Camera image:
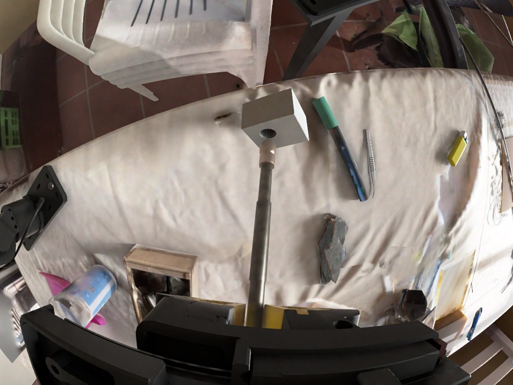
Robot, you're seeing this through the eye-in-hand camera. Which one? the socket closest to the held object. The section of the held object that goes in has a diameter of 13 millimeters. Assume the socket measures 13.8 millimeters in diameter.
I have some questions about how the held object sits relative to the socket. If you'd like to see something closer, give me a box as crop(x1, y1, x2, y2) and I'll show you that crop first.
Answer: crop(220, 110, 320, 210)
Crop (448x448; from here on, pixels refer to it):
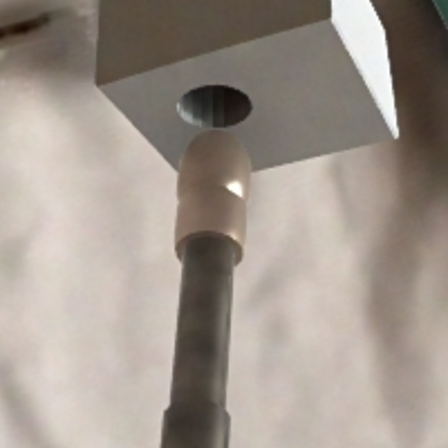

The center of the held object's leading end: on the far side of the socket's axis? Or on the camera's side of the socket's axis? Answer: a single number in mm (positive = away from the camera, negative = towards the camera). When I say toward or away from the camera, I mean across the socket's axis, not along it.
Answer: 3

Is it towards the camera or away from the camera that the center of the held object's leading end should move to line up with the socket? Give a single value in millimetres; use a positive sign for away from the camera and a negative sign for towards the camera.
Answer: -3

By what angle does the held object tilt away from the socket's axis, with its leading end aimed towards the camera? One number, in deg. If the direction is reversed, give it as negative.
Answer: -11

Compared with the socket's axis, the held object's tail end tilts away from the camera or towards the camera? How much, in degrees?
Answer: 11° towards

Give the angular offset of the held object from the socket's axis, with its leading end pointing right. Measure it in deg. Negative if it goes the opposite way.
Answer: 4

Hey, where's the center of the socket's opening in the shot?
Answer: (214, 107)

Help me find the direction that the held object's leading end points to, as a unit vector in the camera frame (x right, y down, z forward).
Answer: [0.08, -0.84, 0.53]

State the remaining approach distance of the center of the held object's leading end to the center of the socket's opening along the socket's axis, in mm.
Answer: 7 mm

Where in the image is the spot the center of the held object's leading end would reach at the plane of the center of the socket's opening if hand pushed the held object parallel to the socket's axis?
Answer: (216, 116)

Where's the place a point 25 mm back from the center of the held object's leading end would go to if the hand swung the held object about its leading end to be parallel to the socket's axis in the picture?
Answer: (218, 264)
